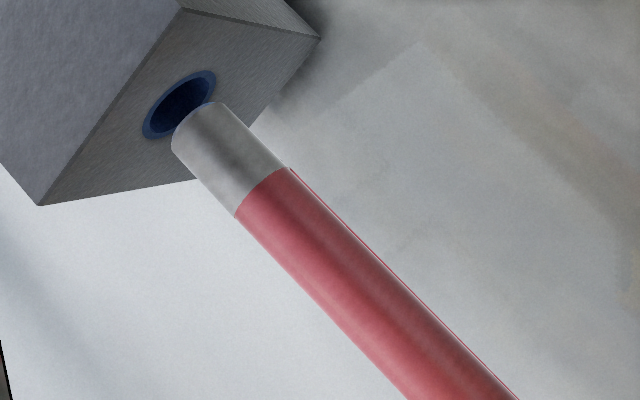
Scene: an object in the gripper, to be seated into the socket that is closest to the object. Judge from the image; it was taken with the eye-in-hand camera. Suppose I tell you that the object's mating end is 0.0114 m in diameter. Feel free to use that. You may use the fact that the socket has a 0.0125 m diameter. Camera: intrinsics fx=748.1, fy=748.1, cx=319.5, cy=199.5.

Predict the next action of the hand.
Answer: Shift the object 3.0 mm to the far side. Then push it straight in.

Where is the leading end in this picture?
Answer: (194, 123)

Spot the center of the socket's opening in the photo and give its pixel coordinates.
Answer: (179, 105)

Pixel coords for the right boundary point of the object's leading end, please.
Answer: (219, 99)

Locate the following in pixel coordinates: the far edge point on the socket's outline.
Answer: (189, 116)

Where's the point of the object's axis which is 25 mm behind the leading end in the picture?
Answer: (301, 234)

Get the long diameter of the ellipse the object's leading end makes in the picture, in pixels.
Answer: 70

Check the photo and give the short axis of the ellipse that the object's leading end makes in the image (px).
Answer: 26

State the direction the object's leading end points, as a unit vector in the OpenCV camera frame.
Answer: [-0.69, -0.70, 0.18]

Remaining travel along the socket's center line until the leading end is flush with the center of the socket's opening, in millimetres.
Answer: 5.2 mm

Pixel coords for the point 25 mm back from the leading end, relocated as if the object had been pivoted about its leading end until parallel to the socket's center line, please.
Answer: (299, 236)

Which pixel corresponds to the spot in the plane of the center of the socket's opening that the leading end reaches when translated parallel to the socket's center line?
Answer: (173, 101)
